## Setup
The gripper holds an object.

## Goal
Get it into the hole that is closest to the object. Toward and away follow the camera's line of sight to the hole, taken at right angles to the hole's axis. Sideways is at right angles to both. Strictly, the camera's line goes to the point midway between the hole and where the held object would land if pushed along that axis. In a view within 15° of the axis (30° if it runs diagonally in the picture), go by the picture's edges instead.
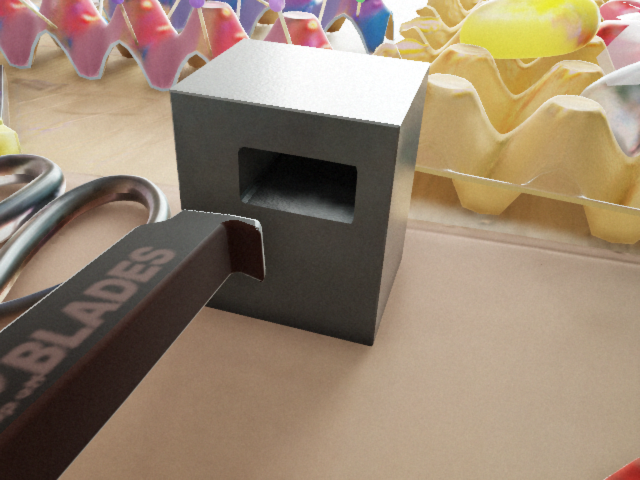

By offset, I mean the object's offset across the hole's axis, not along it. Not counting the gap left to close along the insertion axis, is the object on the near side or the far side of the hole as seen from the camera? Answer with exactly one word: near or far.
far
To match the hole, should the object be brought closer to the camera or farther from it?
Closer
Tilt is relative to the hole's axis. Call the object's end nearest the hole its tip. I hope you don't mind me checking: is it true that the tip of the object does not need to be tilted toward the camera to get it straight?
No
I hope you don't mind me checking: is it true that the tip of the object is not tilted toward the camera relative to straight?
Yes
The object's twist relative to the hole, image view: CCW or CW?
CCW
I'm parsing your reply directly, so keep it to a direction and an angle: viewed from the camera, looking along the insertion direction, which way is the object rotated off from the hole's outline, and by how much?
counterclockwise 7°
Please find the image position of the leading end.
(217, 235)
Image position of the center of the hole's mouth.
(295, 185)
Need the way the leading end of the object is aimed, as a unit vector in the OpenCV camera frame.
[0.28, -0.43, 0.86]
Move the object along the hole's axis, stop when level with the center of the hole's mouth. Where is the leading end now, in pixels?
(258, 184)
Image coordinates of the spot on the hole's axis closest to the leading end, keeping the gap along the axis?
(259, 237)
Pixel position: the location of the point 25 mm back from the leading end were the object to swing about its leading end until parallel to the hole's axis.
(158, 307)
